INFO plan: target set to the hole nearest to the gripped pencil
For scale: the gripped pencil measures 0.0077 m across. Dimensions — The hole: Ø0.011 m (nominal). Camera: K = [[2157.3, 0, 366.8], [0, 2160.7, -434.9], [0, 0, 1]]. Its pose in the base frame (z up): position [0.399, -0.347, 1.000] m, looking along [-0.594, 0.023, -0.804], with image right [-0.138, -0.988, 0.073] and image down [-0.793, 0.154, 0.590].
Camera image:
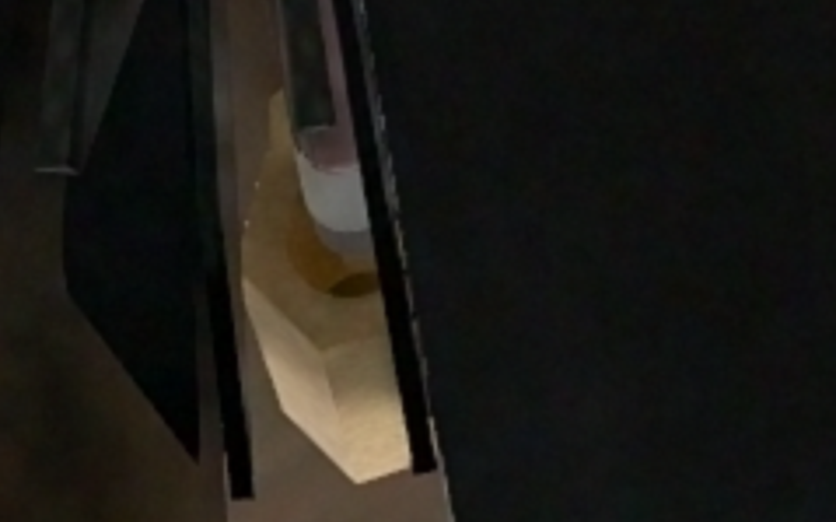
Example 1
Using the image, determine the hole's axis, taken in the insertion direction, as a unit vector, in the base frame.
[-0.95, 0.05, -0.31]
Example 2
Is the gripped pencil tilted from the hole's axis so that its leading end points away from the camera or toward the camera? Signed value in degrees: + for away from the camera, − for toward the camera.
-9
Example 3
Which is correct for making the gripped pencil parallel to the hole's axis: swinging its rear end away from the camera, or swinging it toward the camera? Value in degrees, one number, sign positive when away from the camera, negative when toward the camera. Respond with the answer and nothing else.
-9
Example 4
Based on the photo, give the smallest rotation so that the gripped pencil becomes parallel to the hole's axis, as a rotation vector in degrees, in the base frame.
[0, -9, 0]
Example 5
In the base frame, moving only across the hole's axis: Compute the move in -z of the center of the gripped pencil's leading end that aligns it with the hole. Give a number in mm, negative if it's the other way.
0
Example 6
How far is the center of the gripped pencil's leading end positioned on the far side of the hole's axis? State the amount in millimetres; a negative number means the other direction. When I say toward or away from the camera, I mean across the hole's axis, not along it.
0
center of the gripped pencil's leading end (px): (356, 222)
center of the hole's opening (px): (349, 230)
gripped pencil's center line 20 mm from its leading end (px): (335, 96)
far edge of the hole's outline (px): (337, 167)
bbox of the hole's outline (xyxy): [283, 165, 416, 298]
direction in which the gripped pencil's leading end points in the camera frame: [0.08, 0.69, 0.72]
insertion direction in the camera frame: [0.06, 0.58, 0.82]
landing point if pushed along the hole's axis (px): (358, 232)
